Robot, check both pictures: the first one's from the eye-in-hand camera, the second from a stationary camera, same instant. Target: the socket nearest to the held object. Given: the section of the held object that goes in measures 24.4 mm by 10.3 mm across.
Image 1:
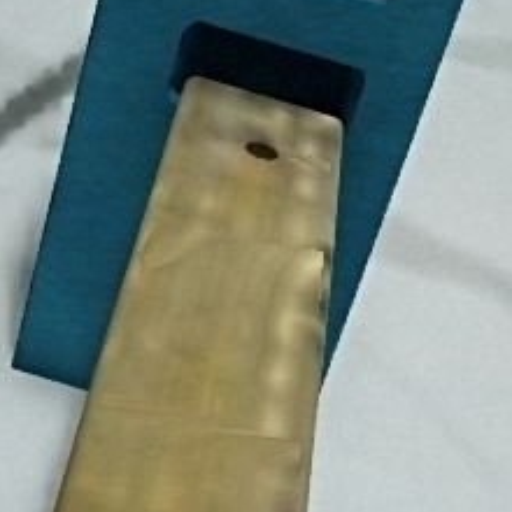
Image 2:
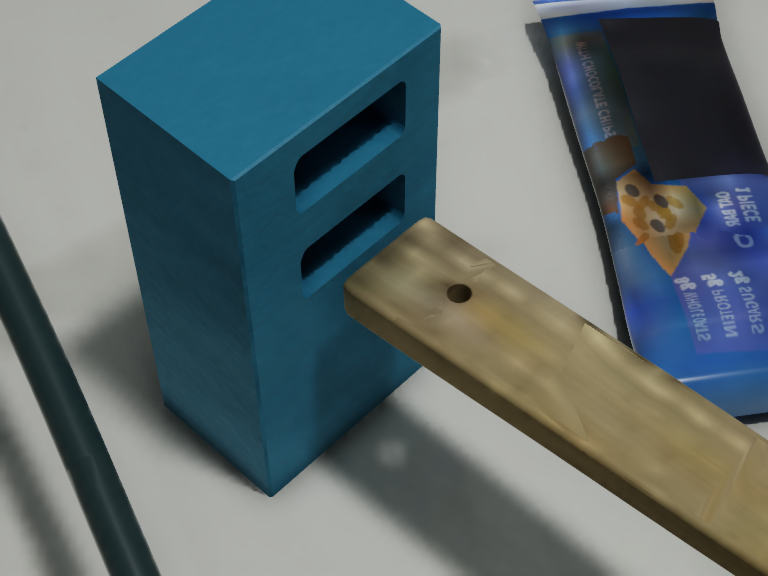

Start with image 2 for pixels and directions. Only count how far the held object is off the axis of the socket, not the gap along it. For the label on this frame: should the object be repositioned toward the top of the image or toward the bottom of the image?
Top

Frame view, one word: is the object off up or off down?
down

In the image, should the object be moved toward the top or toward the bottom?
Top

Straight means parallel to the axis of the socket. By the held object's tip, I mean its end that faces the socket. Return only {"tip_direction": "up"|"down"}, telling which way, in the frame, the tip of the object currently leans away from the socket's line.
{"tip_direction": "down"}

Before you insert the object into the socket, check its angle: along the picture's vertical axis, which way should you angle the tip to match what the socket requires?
Up

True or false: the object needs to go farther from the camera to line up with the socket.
False

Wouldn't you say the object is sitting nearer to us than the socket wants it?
No
